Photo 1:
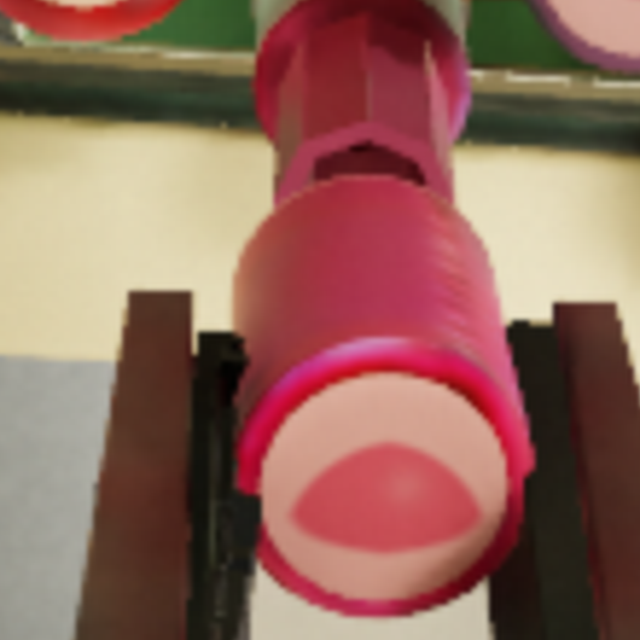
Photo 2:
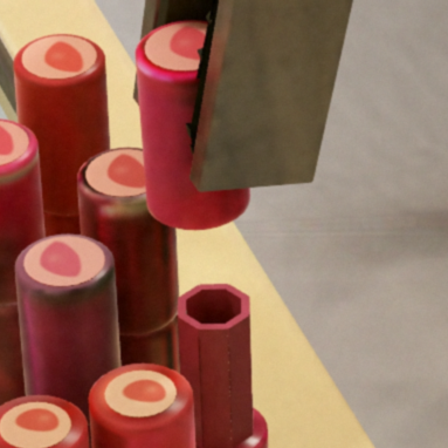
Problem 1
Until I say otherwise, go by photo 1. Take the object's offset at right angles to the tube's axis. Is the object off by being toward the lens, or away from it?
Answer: Toward the lens, 2.0 mm.

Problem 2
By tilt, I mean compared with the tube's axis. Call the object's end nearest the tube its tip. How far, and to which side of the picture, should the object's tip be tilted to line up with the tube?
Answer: 2° to the right

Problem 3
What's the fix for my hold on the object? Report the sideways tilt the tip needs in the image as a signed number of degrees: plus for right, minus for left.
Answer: 2°

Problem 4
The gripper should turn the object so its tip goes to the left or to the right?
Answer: So the tip goes to the right.
